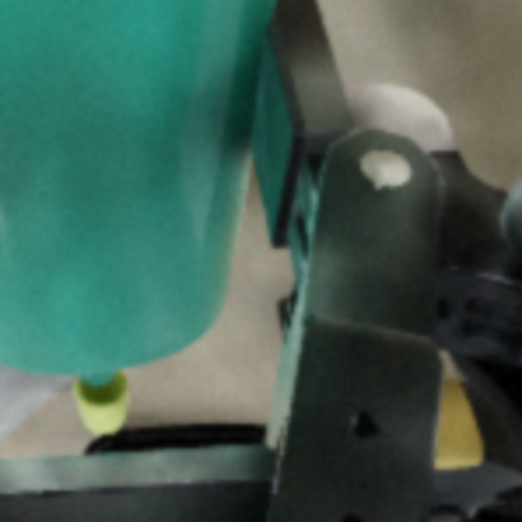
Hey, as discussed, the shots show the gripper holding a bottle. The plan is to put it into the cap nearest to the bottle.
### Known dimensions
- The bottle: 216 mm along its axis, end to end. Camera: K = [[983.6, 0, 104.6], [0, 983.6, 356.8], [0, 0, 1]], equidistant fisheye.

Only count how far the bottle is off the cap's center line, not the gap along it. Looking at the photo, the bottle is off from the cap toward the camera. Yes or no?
Yes
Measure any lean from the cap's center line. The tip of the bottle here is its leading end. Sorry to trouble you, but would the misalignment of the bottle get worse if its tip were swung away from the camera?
Yes
